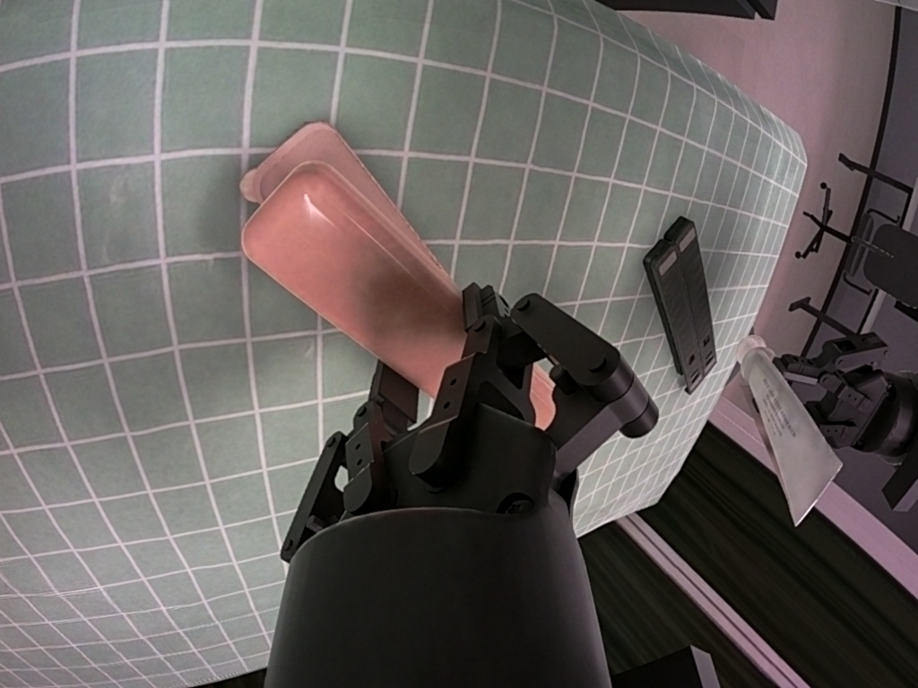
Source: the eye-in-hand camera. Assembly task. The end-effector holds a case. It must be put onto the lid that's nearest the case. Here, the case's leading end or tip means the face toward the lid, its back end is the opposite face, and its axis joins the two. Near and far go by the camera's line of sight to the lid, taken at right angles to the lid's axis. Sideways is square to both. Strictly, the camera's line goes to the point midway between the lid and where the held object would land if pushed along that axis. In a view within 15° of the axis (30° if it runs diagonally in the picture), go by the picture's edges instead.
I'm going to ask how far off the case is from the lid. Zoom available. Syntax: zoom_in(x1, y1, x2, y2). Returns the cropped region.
zoom_in(70, 60, 640, 630)
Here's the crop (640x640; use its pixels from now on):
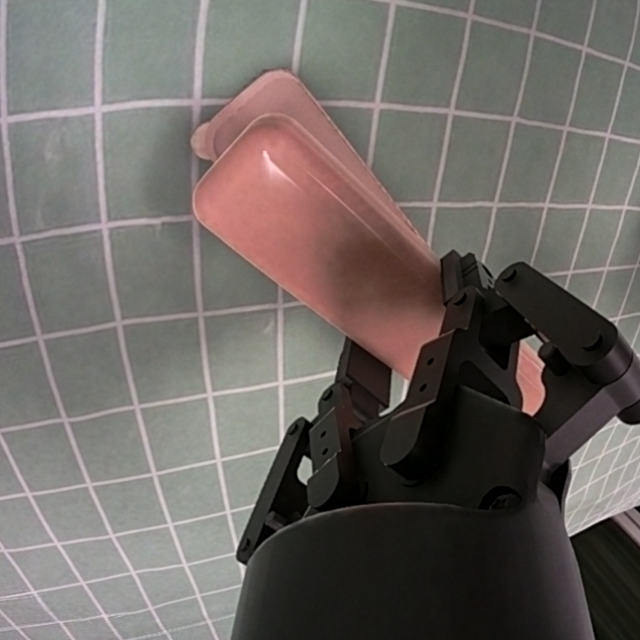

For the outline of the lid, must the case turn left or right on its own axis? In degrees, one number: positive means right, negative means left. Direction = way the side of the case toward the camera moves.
8

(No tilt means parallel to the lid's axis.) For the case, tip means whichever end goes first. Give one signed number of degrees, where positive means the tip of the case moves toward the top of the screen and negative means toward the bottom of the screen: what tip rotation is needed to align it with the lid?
-21

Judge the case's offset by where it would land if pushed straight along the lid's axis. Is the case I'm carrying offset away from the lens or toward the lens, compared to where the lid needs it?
It's offset away from the lens.

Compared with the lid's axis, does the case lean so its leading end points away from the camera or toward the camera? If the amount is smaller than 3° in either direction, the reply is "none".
away
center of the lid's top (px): (369, 252)
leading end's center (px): (413, 302)
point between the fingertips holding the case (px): (414, 311)
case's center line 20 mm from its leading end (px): (417, 333)
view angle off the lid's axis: 34°
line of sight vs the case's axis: 37°
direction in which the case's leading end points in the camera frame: [-0.12, -0.63, 0.77]
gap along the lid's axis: 45 mm
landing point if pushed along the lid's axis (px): (369, 258)
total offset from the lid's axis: 3 mm
